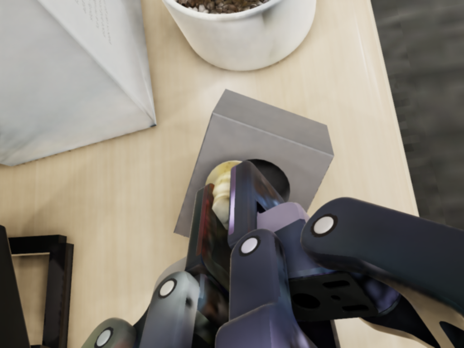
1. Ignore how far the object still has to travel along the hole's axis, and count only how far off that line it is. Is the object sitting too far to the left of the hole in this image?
Yes
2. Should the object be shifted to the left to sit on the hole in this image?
No
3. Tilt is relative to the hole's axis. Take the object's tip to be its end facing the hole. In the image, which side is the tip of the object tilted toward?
Right
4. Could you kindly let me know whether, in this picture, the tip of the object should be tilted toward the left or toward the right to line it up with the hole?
The tip should be tilted toward the left.
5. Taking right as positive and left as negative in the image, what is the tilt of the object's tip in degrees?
4°
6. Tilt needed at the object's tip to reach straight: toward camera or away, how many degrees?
Toward, 8°
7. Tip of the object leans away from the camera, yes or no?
Yes
